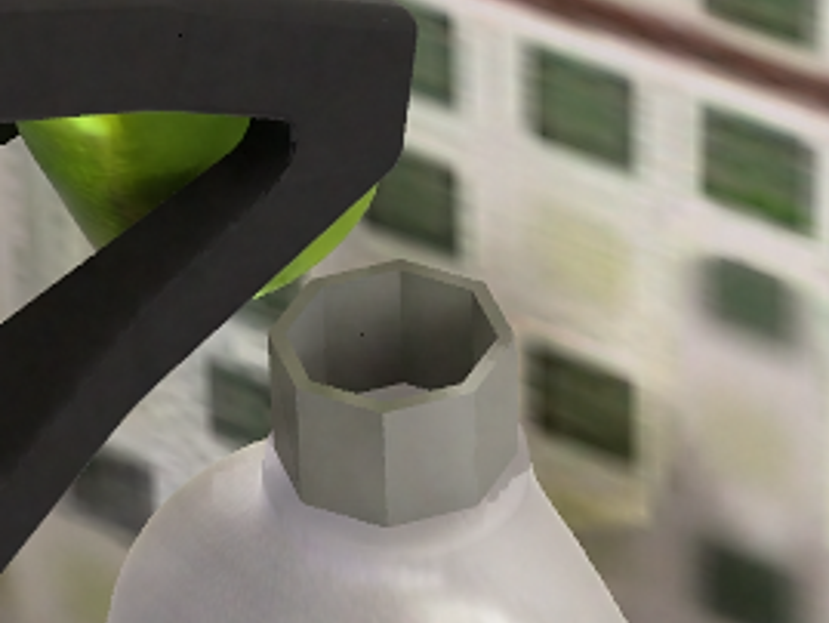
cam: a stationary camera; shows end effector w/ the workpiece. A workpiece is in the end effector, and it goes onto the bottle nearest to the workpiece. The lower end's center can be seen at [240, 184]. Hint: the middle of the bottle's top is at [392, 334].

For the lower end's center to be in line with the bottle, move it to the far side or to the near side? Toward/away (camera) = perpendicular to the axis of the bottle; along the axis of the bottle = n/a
far side

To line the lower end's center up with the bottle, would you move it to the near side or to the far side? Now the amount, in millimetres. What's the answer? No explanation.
far side, 4 mm

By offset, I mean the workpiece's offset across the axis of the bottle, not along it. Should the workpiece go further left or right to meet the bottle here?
right

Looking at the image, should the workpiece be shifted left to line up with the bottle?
No

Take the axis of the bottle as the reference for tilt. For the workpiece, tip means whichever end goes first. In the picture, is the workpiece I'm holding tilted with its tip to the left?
No

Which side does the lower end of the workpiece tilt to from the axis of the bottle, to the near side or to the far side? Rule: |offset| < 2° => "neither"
far side
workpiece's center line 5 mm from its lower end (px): [219, 148]
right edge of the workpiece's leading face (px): [389, 145]
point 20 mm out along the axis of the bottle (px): [386, 148]
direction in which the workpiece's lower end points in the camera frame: [0.27, 0.62, 0.74]
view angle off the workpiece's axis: 44°
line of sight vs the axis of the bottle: 51°
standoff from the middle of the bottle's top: 20 mm
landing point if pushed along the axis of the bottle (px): [249, 369]
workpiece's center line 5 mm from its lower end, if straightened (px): [238, 136]
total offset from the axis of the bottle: 13 mm
